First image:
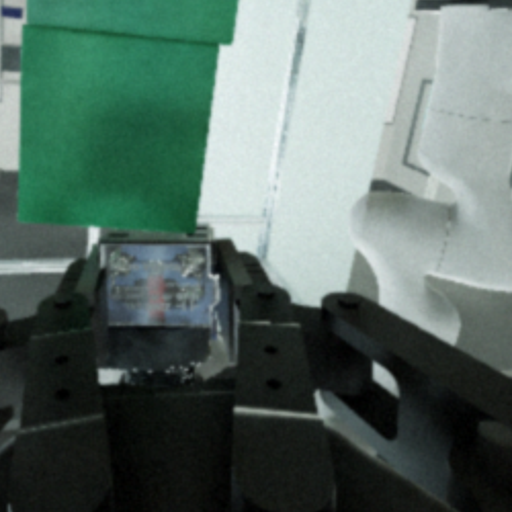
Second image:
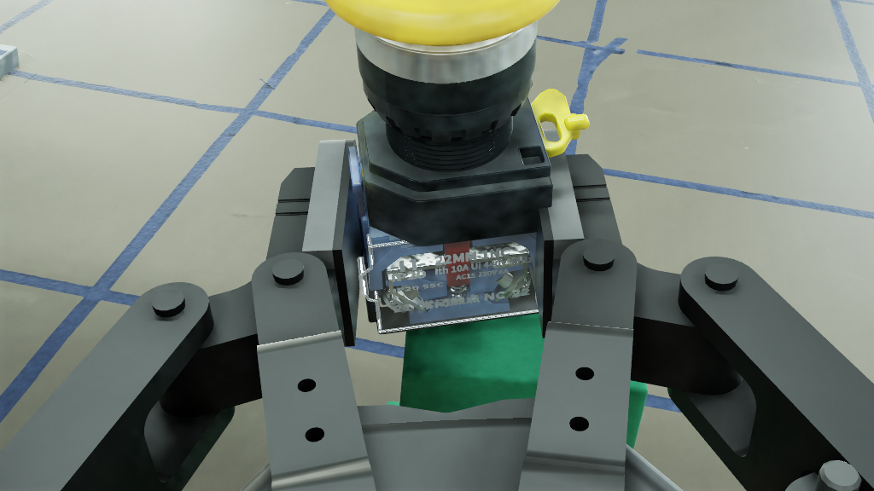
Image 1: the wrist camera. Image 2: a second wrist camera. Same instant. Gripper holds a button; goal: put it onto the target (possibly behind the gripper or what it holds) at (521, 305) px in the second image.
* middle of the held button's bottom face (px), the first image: (159, 231)
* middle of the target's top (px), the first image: (112, 195)
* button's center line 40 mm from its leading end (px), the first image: (162, 358)
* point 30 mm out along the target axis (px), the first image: (105, 279)
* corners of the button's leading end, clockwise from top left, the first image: (93, 241), (113, 223), (215, 223), (215, 241)
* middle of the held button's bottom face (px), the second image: (450, 275)
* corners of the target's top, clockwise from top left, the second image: (414, 233), (620, 251), (650, 392), (401, 371)
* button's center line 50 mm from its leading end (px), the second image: (443, 74)
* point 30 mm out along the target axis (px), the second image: (540, 180)
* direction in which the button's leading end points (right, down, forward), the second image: [0.03, 0.69, 0.73]
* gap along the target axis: 9.2 mm
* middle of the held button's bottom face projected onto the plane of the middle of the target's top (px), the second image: (446, 312)
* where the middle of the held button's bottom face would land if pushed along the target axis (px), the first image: (162, 204)
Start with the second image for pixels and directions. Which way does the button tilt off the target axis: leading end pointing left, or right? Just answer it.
right
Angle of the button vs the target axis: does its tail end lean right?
no
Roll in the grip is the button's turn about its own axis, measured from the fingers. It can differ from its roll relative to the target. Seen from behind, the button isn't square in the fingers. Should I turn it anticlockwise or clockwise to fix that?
clockwise
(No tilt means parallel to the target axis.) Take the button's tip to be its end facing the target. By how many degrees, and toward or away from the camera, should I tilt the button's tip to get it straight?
15 degrees, toward the camera.
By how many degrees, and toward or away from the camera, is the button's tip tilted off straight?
15 degrees, away from the camera.
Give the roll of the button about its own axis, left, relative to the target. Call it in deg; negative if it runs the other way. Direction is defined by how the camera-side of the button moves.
-10
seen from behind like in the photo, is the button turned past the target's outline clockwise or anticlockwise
anticlockwise
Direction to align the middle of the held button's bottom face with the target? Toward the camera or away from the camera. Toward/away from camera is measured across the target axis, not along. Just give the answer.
away
